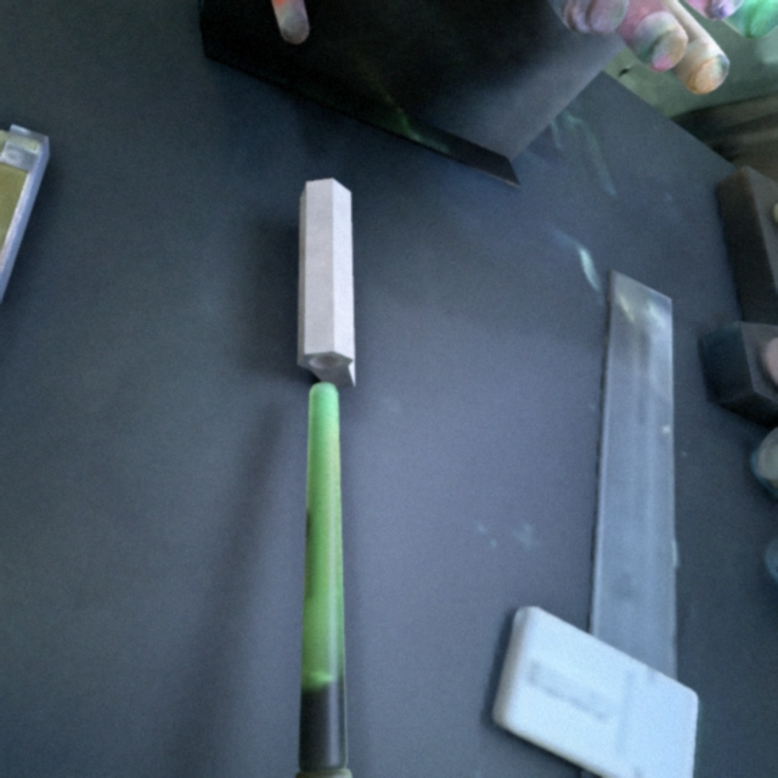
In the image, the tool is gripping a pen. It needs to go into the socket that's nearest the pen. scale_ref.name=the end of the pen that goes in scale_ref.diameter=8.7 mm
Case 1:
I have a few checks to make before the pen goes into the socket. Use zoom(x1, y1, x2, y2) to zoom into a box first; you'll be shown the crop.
zoom(250, 350, 410, 510)
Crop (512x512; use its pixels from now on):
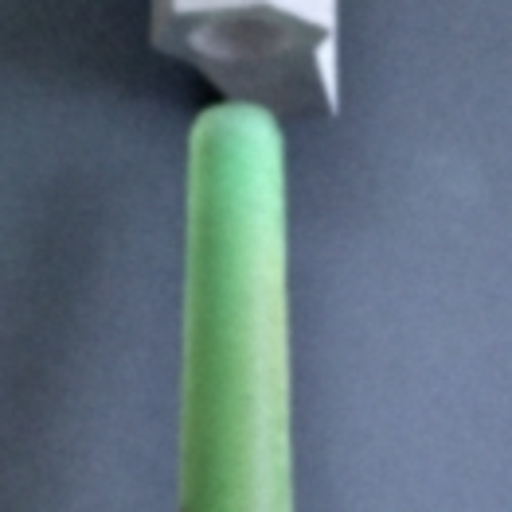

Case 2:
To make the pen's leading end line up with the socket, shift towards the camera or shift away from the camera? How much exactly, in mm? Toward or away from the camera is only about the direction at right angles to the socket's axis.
3.2 mm towards

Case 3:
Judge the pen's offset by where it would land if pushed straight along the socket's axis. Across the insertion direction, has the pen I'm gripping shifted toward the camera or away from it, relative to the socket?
It has shifted away from the camera.
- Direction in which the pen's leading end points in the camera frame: [-0.06, -0.86, 0.51]

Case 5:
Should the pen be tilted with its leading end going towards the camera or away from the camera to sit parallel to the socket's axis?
Towards

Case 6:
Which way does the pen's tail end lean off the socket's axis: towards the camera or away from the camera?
Towards
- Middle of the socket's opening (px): [242, 40]
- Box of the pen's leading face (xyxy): [194, 94, 278, 137]
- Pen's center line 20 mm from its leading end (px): [235, 321]
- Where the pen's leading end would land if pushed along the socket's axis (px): [236, 53]
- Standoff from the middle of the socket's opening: 6.1 mm
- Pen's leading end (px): [236, 116]
